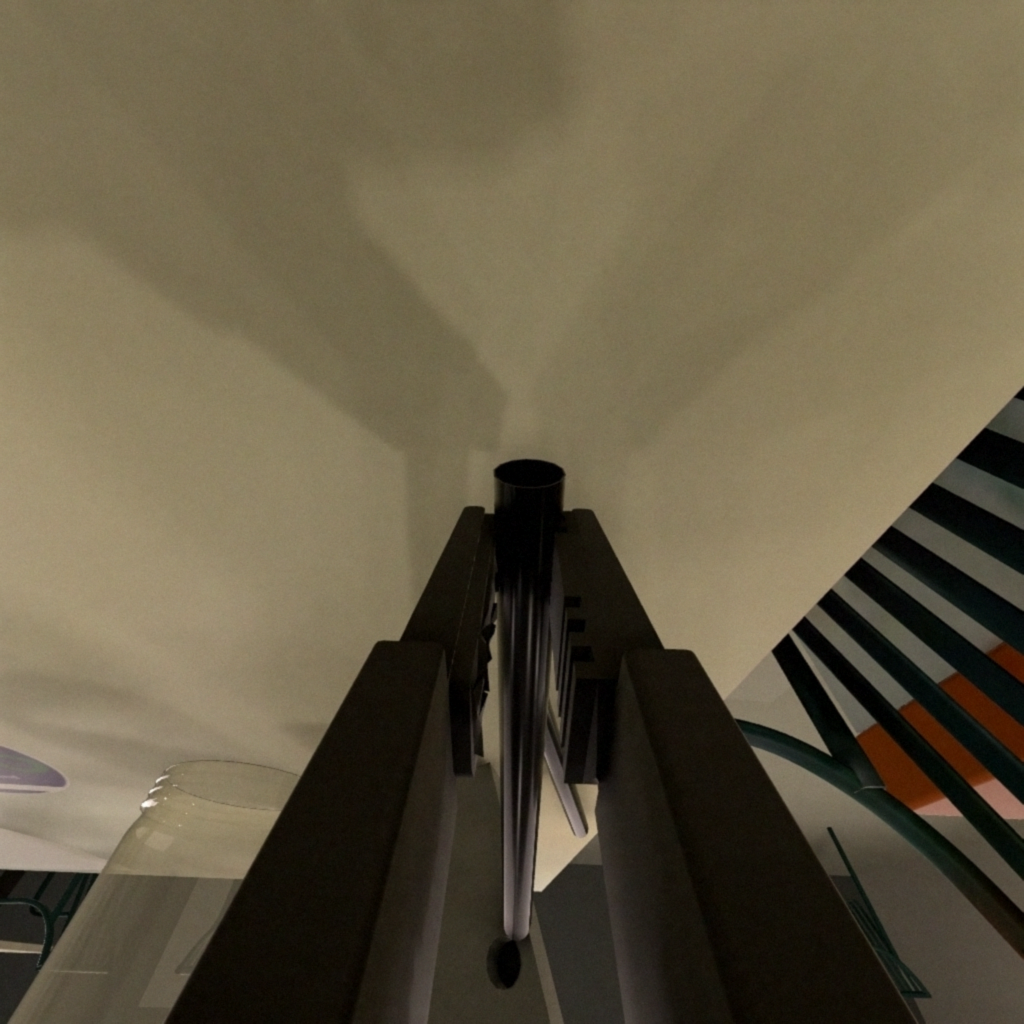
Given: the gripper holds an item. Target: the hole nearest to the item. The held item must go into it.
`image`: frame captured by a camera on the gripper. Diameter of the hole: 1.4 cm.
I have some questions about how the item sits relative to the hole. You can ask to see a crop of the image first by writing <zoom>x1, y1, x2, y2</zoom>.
<zoom>440, 820, 630, 1010</zoom>
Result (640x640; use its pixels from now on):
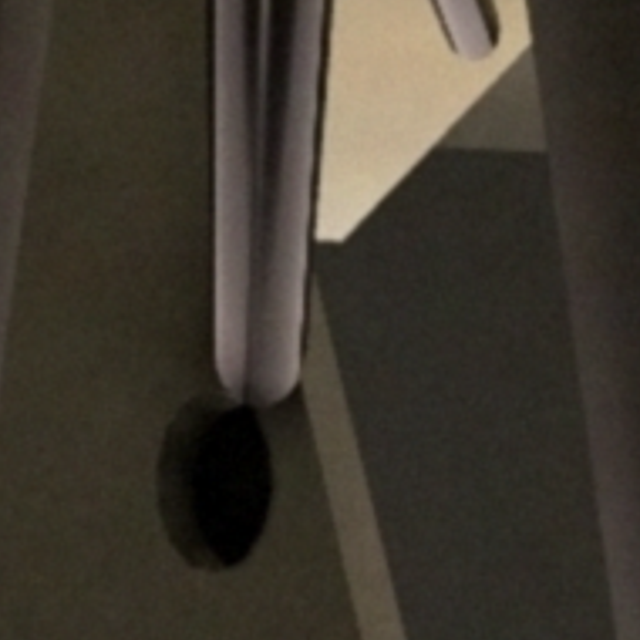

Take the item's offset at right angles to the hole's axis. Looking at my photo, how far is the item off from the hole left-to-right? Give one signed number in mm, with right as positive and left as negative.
+5.8 mm

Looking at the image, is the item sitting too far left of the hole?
No

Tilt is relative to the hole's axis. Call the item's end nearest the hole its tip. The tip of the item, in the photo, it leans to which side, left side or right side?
left

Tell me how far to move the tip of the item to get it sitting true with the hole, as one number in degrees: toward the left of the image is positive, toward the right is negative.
-12.0°

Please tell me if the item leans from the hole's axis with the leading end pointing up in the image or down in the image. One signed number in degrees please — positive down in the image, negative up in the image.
9.7

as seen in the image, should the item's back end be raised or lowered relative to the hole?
it should be lowered.

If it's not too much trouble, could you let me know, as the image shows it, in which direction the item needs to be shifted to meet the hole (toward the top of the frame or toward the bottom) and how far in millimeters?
Toward the bottom of the frame, 11.0 mm
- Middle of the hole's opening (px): [213, 477]
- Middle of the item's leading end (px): [259, 338]
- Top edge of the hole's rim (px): [214, 389]
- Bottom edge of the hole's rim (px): [212, 573]
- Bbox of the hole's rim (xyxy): [156, 389, 271, 572]
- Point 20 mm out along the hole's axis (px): [172, 468]

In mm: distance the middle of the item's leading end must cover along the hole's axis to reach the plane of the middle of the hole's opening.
Hard to tell from nearly end-on: probably 0 to 7 mm. A side view would help.
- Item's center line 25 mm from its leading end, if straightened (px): [213, 311]
